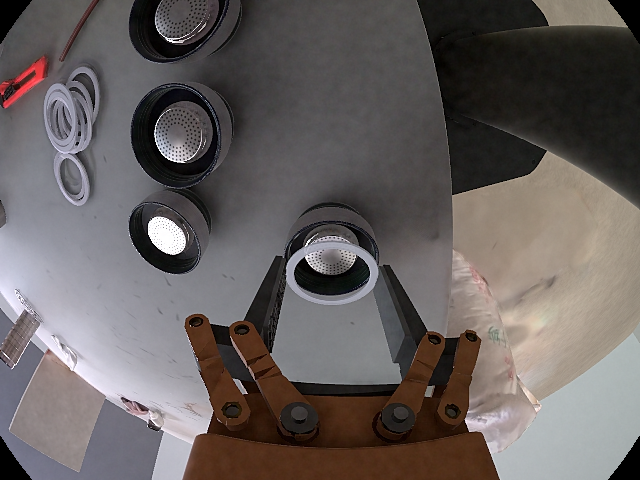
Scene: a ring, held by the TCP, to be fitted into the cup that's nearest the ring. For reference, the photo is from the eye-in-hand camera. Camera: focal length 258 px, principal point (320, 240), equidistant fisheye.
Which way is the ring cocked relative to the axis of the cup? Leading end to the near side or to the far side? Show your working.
If it were straight, the ring would be seen about 42° from end-on
It's seen about 48° from end-on
Its back end leans 48 - 42 = 6° to the far side, so its leading end points to the near side
Final answer: Near side
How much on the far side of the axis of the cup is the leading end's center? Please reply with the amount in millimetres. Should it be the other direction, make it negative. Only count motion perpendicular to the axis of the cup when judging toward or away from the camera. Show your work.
Leading end at (332, 275), cup at (331, 262)
Gap along the axis ≈ 18.9 mm
Pushed straight in, it lands at (331, 257)
Its miss has a component of 5.3 px to the near side
Scale that way ≈ 1.12 px/mm
Offset = 5.3 / 1.12 = 4.7 mm
Final answer: -4.7
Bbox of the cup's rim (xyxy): [285, 223, 376, 294]
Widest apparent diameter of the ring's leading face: 92 px
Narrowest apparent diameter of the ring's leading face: 63 px
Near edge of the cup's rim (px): (330, 222)
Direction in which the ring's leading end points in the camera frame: [0.03, -0.64, 0.77]
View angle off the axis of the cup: 39 degrees
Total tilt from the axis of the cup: 5 degrees
